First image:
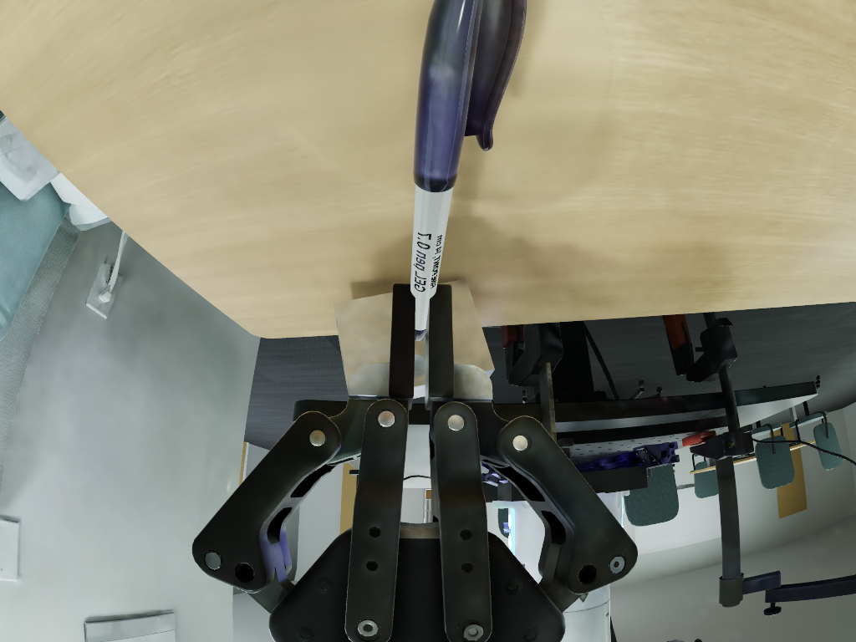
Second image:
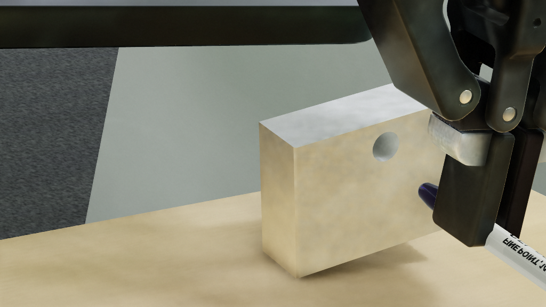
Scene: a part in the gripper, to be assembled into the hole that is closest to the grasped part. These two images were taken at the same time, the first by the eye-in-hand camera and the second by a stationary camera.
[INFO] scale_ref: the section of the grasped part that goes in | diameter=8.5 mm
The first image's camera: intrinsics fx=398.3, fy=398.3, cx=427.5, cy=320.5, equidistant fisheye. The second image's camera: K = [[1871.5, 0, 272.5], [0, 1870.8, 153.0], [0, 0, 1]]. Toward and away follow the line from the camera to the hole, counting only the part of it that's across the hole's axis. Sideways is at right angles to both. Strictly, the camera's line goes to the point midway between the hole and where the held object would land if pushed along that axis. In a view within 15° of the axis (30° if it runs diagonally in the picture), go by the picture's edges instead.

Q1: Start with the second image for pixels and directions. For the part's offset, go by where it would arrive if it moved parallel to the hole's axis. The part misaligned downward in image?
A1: Yes
